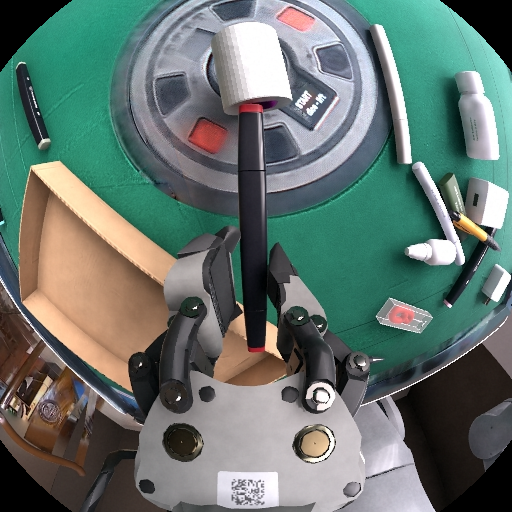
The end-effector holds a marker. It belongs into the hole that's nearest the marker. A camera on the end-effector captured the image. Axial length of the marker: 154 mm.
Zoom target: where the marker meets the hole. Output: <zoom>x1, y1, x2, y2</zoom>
<zoom>190, 80, 300, 190</zoom>
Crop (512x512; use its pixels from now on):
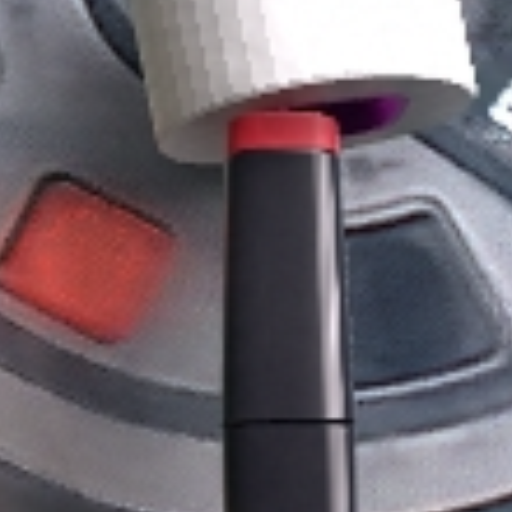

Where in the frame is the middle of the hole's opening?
(318, 123)

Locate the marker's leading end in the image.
(280, 125)

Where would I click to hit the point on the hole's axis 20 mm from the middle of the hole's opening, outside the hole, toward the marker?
(347, 273)

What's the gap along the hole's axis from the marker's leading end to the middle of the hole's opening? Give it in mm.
1 mm

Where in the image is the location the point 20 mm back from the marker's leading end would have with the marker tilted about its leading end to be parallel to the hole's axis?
(311, 283)

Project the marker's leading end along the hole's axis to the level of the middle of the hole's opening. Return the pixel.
(278, 116)

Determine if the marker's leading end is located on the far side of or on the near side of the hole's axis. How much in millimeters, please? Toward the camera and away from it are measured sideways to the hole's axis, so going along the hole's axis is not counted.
Hard to tell from this view: probably between 12 mm to the near side and 1 mm to the near side. I'd look again from closer, or from another side.

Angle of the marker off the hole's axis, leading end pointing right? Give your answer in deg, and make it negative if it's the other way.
8.7

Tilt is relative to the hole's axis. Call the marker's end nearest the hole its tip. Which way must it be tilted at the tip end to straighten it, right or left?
left

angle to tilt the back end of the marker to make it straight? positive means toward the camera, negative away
-6.8°

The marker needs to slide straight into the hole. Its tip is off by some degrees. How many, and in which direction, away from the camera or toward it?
6.8 degrees, away from the camera.
